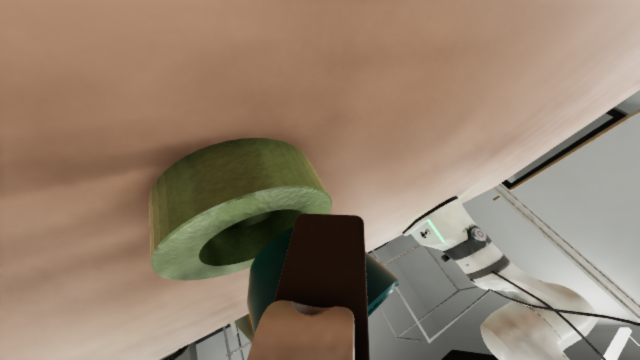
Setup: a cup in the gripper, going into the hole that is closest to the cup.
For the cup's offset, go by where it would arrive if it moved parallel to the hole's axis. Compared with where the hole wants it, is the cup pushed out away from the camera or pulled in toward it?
Pulled in
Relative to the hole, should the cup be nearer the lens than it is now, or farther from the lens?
Farther
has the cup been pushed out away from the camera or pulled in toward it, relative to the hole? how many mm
pulled in toward the camera, 5.7 mm
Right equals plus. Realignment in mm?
-13.0 mm
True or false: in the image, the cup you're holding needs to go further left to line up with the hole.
True
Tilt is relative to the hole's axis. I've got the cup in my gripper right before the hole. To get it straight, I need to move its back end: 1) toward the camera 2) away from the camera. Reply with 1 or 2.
2
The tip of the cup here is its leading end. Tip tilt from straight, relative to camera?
10° away from the camera.
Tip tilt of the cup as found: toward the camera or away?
As found, the tip is tilted 10° away from the camera.
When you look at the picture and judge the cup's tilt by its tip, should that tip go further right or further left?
The tip should go further right.
